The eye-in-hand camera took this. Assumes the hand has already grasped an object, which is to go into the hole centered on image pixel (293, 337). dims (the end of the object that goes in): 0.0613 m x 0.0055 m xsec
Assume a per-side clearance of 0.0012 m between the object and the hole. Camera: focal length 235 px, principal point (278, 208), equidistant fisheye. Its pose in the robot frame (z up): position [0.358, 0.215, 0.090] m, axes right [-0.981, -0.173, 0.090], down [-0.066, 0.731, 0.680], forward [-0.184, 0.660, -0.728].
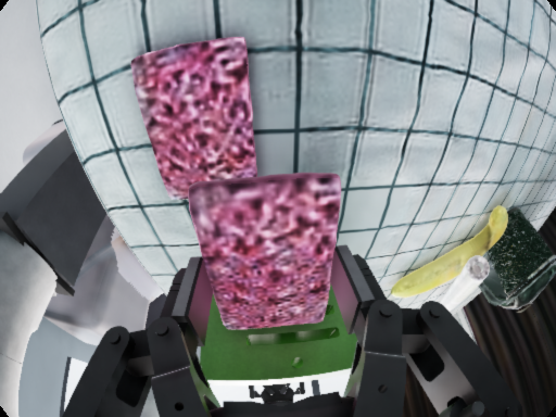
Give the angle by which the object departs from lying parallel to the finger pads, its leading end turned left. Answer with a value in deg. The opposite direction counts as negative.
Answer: 0.7
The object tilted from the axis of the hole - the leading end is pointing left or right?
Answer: Right
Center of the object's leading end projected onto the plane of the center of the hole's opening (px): (274, 332)
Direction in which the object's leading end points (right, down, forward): [0.03, 0.89, 0.46]
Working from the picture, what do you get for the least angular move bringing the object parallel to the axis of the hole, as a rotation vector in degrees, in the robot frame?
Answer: [-15, -2, -3]
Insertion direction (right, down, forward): [-0.04, 0.73, 0.68]
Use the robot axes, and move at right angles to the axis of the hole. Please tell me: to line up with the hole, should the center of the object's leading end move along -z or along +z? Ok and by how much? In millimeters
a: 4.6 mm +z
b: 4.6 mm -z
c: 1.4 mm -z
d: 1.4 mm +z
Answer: a
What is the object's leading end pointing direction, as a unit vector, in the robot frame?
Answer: [-0.18, 0.95, 0.27]
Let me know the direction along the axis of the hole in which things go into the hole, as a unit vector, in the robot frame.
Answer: [-0.13, 0.99, 0.00]
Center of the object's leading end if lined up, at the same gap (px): (296, 330)
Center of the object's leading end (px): (274, 325)
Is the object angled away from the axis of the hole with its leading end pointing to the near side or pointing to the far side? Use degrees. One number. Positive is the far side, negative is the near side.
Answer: -13.9
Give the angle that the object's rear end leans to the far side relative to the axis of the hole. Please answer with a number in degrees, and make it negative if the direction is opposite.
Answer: 13.9
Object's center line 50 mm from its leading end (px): (270, 265)
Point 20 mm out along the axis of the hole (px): (297, 328)
